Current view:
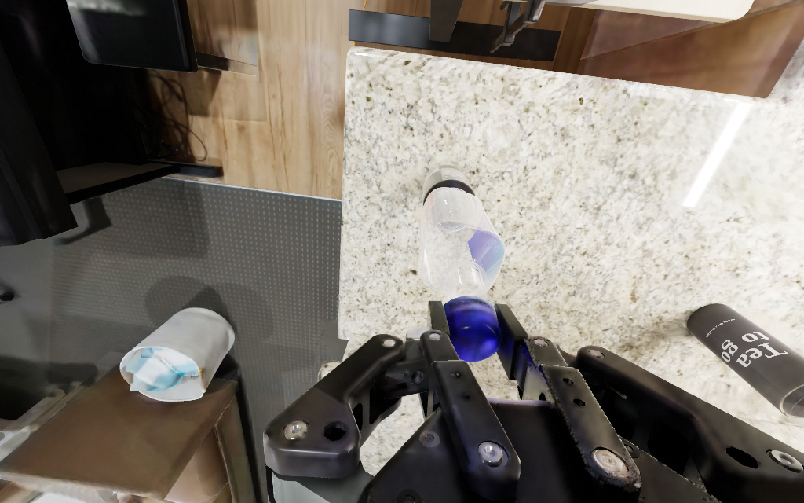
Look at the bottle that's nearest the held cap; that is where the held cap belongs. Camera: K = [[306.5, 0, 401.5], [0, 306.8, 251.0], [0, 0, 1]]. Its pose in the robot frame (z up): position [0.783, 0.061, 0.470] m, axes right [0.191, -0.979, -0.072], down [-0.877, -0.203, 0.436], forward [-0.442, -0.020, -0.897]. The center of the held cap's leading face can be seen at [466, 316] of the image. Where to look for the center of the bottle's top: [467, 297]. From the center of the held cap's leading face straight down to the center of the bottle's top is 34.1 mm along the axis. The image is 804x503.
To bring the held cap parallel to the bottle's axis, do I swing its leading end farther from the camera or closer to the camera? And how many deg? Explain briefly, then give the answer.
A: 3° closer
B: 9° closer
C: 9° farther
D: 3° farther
Leading end at [466, 316]
20 mm back along its center line: [472, 346]
If it were straight, that would be at [471, 342]
The difference has a component of 5.0 px farther from the camera
At about 1.59 px/mm, that's 5.0 / 1.59 = 3.1 mm
Its rear end leans asin(3.1 / 20) = 9° that way, so its leading end points closer to the camera
Answer: C

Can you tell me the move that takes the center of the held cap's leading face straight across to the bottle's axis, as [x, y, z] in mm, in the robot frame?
[-10.1, -7.7, 0.0]

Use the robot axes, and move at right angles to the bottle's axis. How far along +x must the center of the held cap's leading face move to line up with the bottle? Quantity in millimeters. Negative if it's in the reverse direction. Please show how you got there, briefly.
Move right ≈ 2.6 mm, along [0.43, -0.90, 0.00]
Move farther from the camera ≈ 12.4 mm, along [-0.90, -0.43, 0.00]
x: 2.6 × 0.43 + 12.4 × -0.9 = -10.0 mm
Answer: -10.0

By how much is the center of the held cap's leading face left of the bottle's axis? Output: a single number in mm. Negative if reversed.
2.6

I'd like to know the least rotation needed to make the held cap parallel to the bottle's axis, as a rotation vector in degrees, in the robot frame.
[-3, 8, 0]

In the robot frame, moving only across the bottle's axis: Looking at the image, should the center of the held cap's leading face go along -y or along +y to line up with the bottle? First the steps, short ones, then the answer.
Move right ≈ 2.6 mm, along [0.43, -0.90, 0.00]
Move farther from the camera ≈ 12.4 mm, along [-0.90, -0.43, 0.00]
y: 2.6 × -0.9 + 12.4 × -0.43 = -7.7 mm
Answer: -y

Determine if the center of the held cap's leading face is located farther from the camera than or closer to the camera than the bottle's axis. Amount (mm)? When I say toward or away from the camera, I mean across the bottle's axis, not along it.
closer, 12.4 mm

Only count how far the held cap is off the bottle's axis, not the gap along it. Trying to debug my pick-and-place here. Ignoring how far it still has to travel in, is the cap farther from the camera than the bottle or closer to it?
Closer

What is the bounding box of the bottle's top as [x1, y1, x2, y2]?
[448, 281, 487, 313]

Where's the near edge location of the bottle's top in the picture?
[464, 281]

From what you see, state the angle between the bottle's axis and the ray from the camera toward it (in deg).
35°

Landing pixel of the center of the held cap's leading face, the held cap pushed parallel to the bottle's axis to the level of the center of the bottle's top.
[460, 282]

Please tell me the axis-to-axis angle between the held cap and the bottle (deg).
9°
